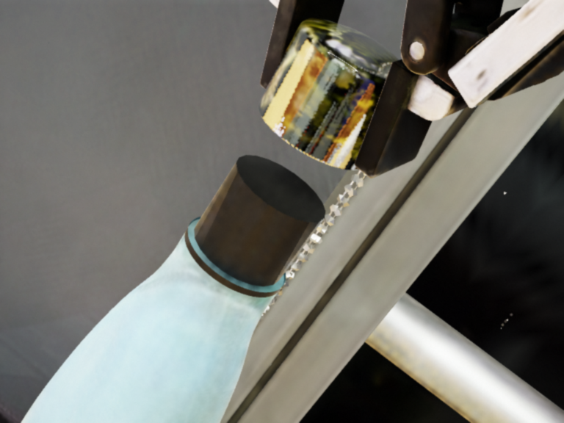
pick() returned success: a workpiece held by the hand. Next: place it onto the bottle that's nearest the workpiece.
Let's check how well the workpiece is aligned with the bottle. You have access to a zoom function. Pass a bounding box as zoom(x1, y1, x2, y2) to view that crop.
zoom(100, 0, 410, 310)
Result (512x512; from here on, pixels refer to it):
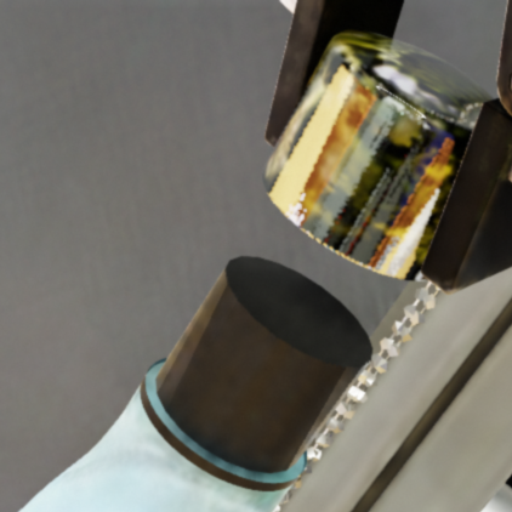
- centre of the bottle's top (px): (300, 309)
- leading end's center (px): (353, 220)
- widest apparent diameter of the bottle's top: 172 px
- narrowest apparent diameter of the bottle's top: 66 px
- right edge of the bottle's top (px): (373, 357)
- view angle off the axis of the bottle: 67 degrees
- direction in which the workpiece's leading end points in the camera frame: [-0.46, 0.77, 0.45]
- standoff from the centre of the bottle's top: 20.9 mm
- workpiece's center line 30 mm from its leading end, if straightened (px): (443, 86)
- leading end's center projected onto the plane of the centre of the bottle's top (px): (296, 306)
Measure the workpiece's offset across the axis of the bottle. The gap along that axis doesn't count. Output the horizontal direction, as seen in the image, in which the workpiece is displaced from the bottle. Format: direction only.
left
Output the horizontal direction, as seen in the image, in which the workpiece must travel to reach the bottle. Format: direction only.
right
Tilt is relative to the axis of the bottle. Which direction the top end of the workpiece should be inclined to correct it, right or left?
It should be inclined to the right.
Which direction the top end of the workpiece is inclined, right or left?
It is inclined to the left.
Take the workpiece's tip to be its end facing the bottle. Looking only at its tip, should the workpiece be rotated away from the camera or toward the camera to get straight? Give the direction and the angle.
Toward the camera, 3°
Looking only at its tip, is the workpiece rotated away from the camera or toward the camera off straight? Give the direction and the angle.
Away from the camera, 3°
